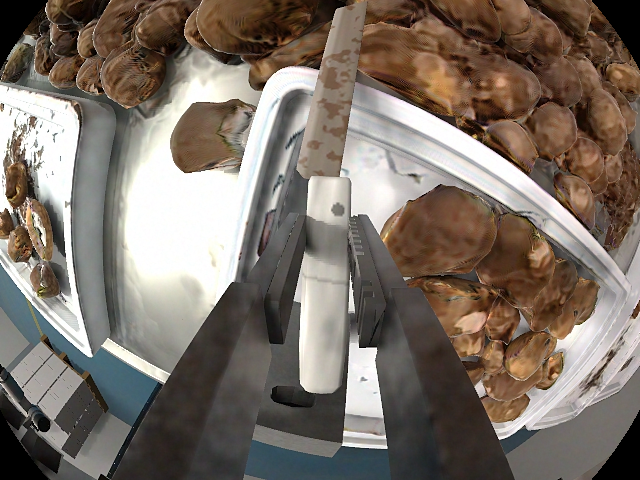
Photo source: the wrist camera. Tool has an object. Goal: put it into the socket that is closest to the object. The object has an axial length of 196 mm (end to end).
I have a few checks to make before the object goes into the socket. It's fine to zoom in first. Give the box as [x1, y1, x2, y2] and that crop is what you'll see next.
[180, 260, 390, 470]
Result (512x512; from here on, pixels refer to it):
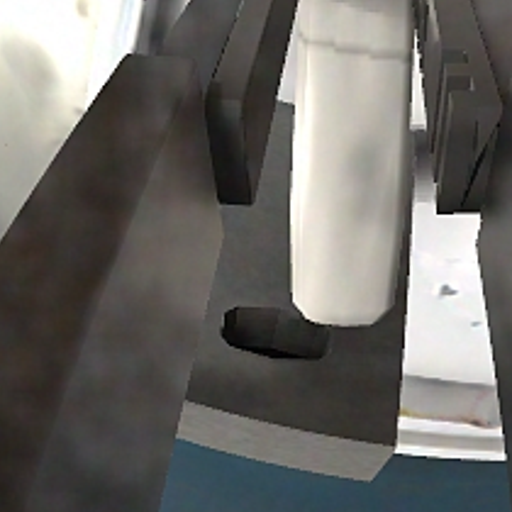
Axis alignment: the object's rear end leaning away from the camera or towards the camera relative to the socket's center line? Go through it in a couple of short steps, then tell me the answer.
If it were straight, the object would be seen about 35° from end-on
It's seen about 49° from end-on
Its rear end leans 49 - 35 = 14° away from the camera, so its leading end points towards the camera
So: Away
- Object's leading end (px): [341, 319]
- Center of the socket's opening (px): [277, 332]
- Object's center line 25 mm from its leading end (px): [348, 216]
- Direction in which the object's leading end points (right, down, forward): [-0.05, 0.99, 0.10]
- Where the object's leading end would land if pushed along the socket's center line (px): [333, 340]
